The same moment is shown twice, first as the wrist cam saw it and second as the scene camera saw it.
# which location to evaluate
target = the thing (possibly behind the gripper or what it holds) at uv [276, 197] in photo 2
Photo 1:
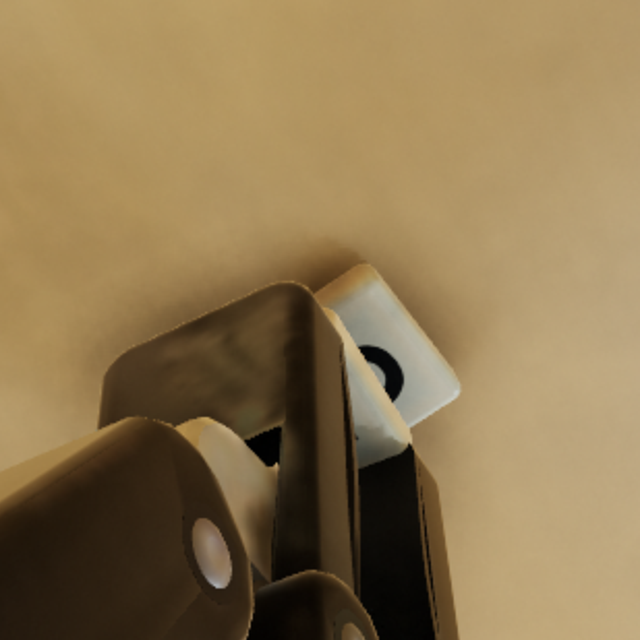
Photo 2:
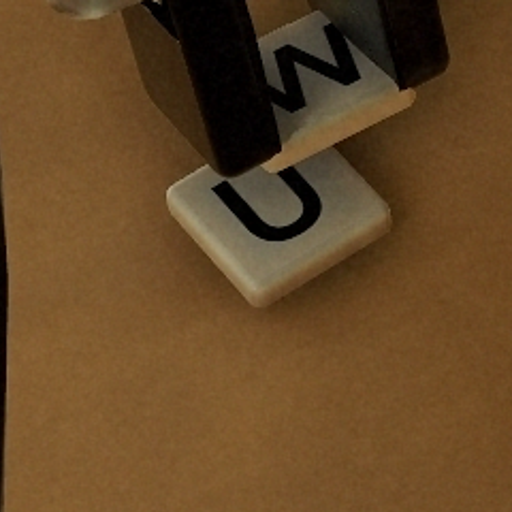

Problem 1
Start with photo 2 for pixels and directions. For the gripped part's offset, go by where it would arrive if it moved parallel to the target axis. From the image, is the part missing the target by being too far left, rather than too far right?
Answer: No

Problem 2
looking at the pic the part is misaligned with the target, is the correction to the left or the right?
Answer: to the left

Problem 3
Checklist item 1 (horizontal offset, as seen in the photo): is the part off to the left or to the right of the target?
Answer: Right

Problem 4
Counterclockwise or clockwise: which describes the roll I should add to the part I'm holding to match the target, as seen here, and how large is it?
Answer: Counterclockwise, 6°.

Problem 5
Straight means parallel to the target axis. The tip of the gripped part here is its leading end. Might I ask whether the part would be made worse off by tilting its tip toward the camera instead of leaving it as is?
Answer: Yes

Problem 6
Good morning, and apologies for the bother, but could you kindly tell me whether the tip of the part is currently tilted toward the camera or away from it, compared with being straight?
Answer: Toward

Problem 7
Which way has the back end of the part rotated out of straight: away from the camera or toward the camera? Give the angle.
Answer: Away from the camera, 13°

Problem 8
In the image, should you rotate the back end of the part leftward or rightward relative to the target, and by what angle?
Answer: Rightward, 6°

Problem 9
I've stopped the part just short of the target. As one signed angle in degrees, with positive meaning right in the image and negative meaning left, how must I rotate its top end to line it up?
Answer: 6°

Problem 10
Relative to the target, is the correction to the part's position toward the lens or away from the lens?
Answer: Toward the lens
